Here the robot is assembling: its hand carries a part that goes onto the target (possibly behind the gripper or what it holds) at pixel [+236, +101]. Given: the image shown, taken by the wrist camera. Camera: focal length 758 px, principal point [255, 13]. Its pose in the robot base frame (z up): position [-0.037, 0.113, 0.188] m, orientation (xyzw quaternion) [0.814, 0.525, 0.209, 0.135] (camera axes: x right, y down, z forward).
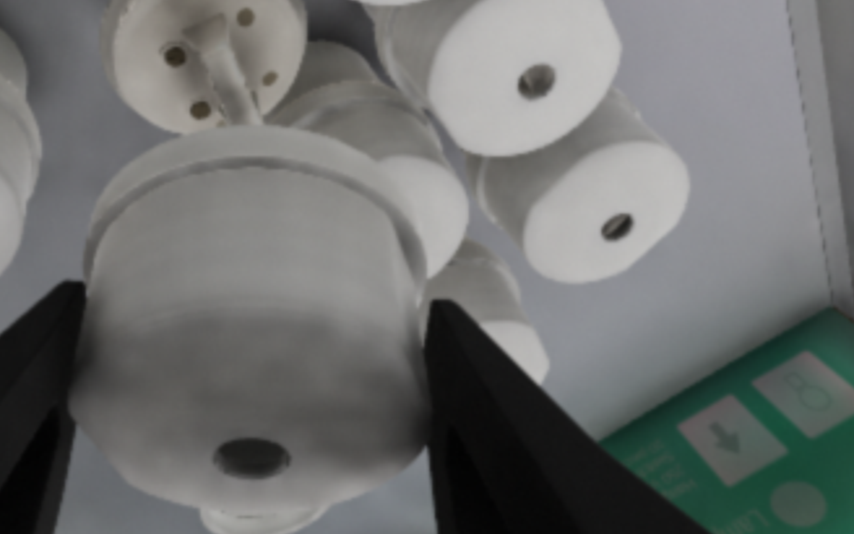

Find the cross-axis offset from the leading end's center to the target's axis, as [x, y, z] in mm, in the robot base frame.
[1.6, 4.1, 0.0]
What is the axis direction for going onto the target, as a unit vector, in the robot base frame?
[0.00, 0.00, -1.00]
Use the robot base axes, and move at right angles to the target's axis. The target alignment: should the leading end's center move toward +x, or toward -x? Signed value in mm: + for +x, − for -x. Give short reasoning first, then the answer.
Move to the right ≈ 4.3 mm, along [0.15, 0.99, 0.00]
Move further from the camera ≈ 1.0 mm, along [0.99, -0.15, 0.00]
x: 4.3 × 0.15 + 1.0 × 0.99 = 1.6 mm
So: 1.6
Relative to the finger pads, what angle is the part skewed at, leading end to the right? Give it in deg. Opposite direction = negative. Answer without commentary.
-1
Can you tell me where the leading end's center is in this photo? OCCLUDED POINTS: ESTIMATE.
[255, 249]
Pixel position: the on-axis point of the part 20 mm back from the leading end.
[253, 371]
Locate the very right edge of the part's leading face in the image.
[420, 227]
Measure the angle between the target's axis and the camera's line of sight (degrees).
34
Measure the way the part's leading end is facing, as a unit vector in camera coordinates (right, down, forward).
[0.01, -0.54, 0.84]
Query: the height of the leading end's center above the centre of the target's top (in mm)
41.1
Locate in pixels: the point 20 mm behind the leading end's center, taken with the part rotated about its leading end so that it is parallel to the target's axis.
[285, 358]
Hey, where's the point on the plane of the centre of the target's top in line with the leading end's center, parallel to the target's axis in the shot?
[214, 103]
